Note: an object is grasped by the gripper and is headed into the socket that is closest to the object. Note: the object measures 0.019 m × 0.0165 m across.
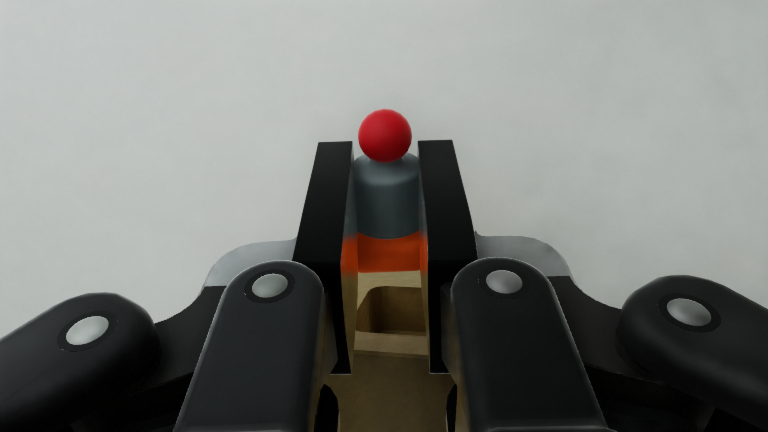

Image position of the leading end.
(389, 249)

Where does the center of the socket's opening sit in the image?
(407, 308)

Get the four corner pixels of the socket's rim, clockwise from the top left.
(371, 285), (461, 289), (453, 338), (344, 330)

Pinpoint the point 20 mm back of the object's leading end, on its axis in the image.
(385, 165)

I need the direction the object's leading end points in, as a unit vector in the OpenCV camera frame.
[0.04, 0.83, 0.55]

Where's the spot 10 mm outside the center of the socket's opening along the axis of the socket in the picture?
(406, 266)

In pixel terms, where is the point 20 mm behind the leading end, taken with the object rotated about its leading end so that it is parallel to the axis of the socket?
(386, 154)

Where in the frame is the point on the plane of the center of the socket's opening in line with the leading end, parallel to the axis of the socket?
(391, 314)

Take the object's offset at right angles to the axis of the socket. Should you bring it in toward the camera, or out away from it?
Out away from it

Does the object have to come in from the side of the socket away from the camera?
No

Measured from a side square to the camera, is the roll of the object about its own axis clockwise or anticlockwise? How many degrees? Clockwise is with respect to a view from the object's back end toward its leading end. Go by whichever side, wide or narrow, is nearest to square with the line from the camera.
0°

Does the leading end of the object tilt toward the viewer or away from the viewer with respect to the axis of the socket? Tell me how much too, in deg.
away, 19°

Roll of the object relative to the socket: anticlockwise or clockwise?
anticlockwise
